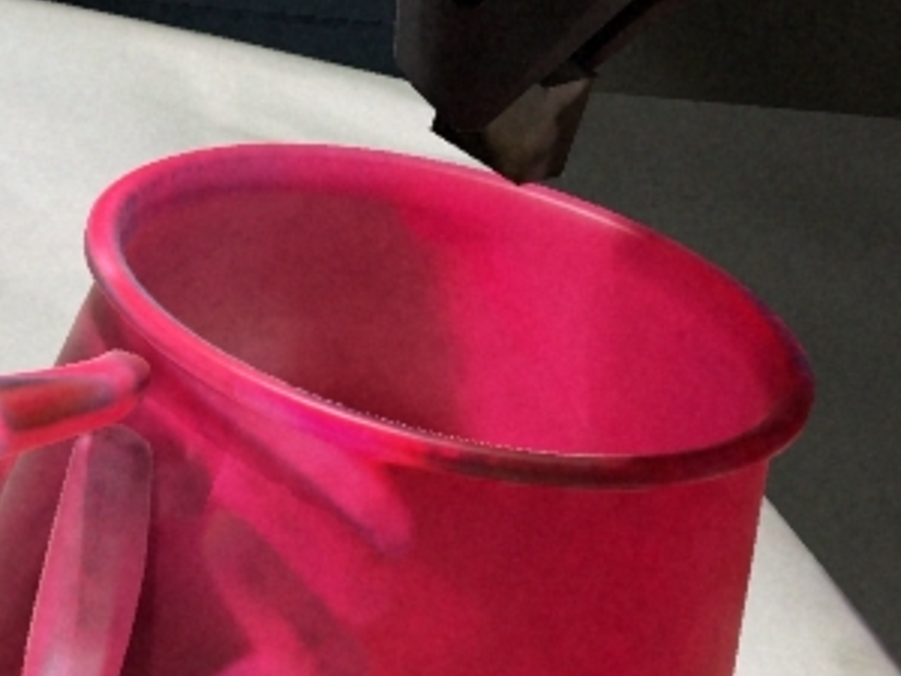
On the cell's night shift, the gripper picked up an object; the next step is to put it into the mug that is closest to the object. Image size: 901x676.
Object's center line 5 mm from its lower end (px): (510,113)
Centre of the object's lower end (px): (498,150)
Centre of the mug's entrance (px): (452,296)
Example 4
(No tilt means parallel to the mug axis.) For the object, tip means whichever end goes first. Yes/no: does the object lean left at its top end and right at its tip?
no
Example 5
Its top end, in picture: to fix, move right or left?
left
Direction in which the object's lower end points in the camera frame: [-0.26, 0.88, 0.40]
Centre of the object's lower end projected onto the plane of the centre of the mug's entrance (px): (454,318)
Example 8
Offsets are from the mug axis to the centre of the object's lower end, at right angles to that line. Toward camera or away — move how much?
7.1 mm away from the camera.
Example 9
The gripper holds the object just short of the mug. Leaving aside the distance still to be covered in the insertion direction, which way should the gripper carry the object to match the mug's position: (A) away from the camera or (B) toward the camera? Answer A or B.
A
